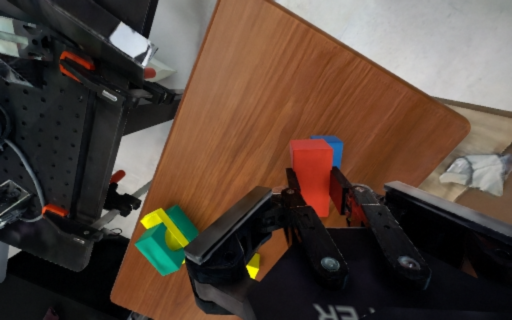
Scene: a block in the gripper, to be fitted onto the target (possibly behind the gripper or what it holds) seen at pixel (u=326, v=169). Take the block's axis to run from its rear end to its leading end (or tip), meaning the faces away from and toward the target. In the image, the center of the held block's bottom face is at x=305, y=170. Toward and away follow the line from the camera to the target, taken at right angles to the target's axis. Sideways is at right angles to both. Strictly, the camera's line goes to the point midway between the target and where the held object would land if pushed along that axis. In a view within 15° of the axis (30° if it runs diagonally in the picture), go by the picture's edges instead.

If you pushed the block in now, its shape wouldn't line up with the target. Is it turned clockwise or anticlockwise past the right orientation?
It's turned anticlockwise past it.
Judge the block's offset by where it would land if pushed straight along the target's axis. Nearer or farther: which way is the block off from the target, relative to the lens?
Nearer
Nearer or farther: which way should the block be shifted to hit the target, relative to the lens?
Farther
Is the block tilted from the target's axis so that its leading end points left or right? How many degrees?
0°
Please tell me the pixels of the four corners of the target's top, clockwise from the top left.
x=315, y=142, x=344, y=142, x=337, y=194, x=310, y=193
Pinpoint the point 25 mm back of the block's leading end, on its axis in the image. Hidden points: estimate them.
x=310, y=183
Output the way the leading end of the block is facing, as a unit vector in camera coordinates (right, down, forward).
[0.06, -0.35, 0.93]
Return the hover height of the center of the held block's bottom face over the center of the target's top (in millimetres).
30.6 mm
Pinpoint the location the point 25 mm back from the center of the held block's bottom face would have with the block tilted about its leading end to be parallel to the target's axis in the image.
x=310, y=182
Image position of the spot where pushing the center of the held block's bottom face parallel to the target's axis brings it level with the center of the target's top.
x=301, y=159
